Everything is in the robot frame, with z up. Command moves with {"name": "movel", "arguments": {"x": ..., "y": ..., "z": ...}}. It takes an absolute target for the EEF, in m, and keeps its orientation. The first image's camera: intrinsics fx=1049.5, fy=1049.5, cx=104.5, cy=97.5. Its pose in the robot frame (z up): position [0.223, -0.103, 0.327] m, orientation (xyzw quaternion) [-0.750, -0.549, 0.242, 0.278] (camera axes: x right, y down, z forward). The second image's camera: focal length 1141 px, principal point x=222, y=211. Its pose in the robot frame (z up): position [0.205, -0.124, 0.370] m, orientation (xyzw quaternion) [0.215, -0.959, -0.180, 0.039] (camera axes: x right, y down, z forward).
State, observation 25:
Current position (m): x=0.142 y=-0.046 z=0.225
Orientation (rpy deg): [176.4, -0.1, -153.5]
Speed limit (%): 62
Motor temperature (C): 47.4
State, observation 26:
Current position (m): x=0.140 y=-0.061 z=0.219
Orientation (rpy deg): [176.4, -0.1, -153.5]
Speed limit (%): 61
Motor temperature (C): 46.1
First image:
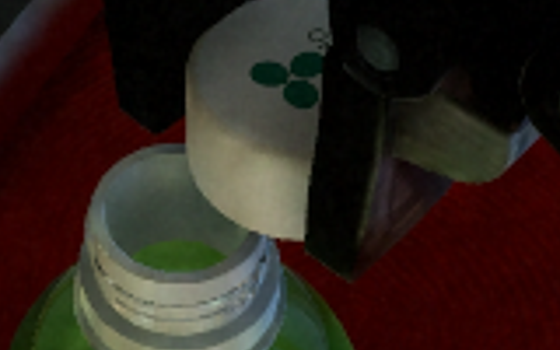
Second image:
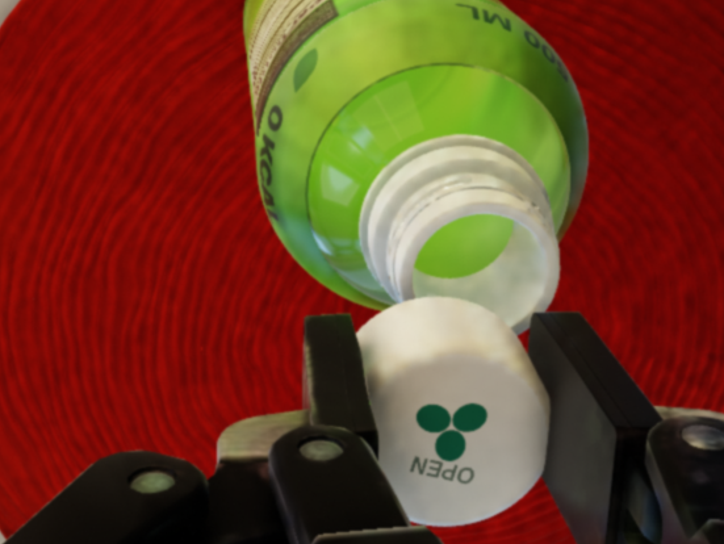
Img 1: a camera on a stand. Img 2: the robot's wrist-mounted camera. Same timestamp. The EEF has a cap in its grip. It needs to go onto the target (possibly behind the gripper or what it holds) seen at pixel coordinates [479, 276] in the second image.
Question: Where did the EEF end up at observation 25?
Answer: x=0.142 y=-0.046 z=0.225
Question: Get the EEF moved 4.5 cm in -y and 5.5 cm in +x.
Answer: {"name": "movel", "arguments": {"x": 0.195, "y": -0.106, "z": 0.219}}
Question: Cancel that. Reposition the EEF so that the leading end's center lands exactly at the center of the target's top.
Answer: {"name": "movel", "arguments": {"x": 0.140, "y": -0.078, "z": 0.213}}
